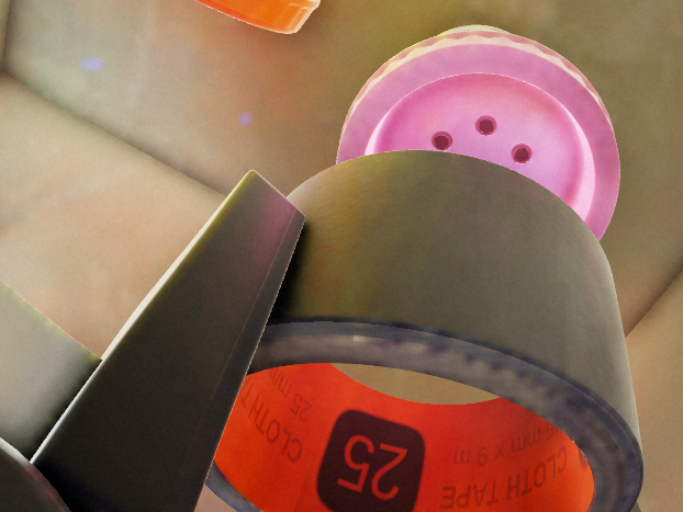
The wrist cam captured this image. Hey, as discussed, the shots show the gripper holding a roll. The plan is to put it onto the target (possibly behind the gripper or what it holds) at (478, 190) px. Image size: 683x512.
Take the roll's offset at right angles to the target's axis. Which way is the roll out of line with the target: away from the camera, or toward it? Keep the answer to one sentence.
It is out of line away from the camera.
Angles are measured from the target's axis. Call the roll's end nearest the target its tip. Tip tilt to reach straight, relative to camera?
3.8° away from the camera.
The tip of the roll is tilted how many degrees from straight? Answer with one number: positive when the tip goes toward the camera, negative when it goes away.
+3.8°
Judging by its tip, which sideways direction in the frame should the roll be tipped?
Left
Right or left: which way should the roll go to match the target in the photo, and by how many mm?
Right, 6.0 mm
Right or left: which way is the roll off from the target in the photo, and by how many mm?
Left, 6.0 mm
